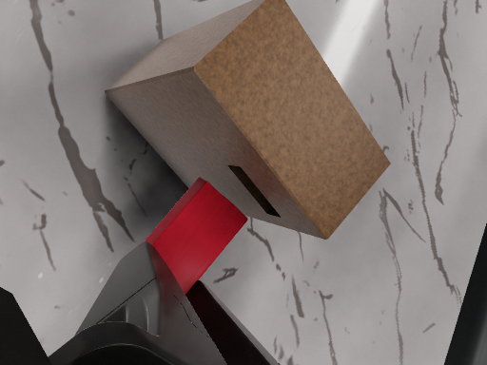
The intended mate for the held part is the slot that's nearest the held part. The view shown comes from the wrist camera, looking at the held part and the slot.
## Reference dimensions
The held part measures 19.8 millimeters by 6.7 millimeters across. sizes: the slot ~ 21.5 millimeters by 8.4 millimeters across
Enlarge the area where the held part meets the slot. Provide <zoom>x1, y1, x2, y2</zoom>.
<zoom>110, 100, 300, 290</zoom>
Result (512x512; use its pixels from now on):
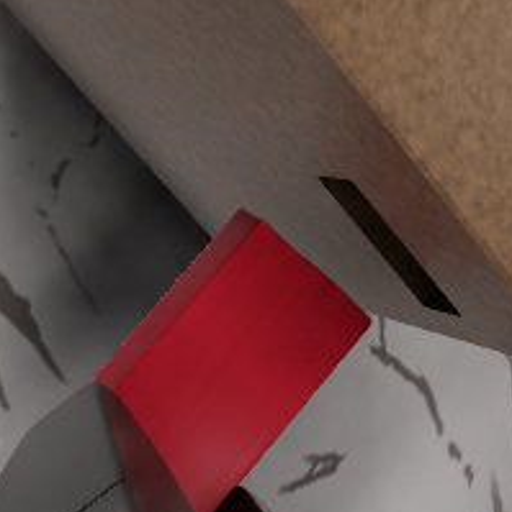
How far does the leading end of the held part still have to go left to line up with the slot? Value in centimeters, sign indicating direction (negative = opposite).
-0.54
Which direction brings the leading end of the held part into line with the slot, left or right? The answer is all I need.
Right
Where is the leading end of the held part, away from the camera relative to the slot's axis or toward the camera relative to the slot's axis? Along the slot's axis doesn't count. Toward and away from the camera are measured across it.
Away
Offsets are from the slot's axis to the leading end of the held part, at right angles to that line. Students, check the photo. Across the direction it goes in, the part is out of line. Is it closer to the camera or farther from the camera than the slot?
Farther
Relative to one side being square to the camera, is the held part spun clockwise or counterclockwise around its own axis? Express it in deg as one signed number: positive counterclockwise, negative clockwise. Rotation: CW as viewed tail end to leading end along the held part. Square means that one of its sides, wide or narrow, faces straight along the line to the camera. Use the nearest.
-29
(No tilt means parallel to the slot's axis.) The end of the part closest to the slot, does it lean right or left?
It leans left.
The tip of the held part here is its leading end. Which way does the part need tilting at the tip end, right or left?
Right
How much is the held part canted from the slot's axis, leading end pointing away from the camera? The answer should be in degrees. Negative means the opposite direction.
-10
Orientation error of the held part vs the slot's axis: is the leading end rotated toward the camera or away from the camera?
Toward
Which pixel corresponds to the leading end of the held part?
x=309, y=262
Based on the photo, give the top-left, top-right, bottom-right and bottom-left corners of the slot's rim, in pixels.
x=315, y=175, x=351, y=179, x=463, y=317, x=424, y=307
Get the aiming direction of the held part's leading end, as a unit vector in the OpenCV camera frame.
[0.63, -0.76, 0.12]
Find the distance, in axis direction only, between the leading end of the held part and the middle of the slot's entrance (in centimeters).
0.65 cm
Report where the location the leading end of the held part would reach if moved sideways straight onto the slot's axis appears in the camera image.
x=351, y=287
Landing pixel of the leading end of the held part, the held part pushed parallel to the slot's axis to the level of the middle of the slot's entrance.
x=347, y=223
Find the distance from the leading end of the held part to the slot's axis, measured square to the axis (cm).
0.71 cm
